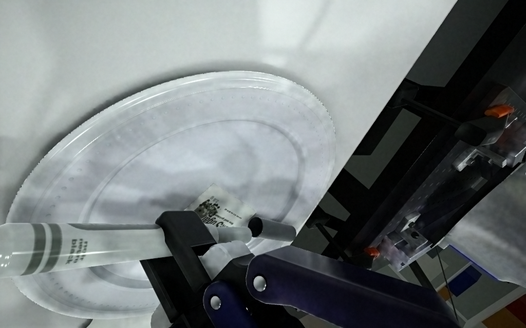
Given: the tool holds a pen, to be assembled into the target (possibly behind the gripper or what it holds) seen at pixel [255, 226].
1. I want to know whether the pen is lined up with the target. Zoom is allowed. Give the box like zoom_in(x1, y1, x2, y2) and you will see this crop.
zoom_in(190, 210, 300, 320)
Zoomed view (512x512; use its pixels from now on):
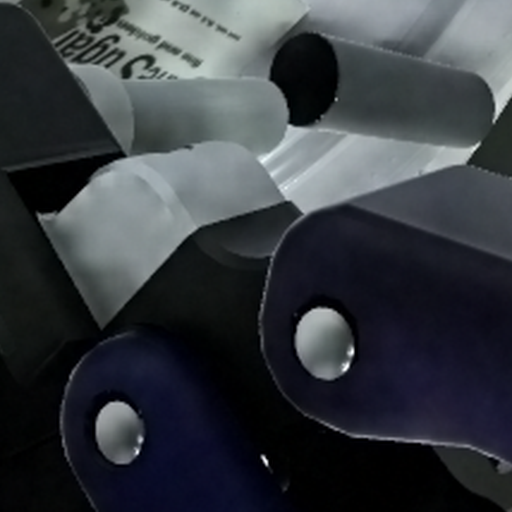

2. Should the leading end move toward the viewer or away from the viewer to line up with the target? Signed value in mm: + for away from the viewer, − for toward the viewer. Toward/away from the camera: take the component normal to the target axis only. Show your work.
Leading end at [256, 116], target at [303, 78]
Gap along the axis ≈ 11.9 mm
Pushed straight in, it lands at [309, 124]
Its miss has a component of 13.5 px toward the viewer
Scale that way ≈ 5.01 px/mm
Offset = 13.5 / 5.01 = 2.7 mm
So: 2.7

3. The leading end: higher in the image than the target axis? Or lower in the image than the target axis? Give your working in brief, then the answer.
Leading end at [256, 116], target at [303, 78]
Gap along the axis ≈ 11.9 mm
Pushed straight in, it lands at [309, 124]
Its miss has a component of 43.9 px toward the bottom of the picture
Scale that way ≈ 6.79 px/mm
Offset = 43.9 / 6.79 = 6.5 mm
So: Lower

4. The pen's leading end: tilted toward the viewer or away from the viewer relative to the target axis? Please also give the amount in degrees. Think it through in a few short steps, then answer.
Leading end at [256, 116]
30 mm back along its center line: [121, 124]
If it were straight, that would be at [96, 92]
The difference has a component of 26.9 px toward the viewer
At about 5.33 px/mm, that's 26.9 / 5.33 = 5.0 mm
Its rear end leans asin(5.0 / 30) = 10° that way, so its leading end points away from the viewer
So: Away, 10 deg
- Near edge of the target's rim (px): [338, 84]
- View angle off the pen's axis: 33 deg
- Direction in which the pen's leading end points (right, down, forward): [0.49, 0.21, 0.85]
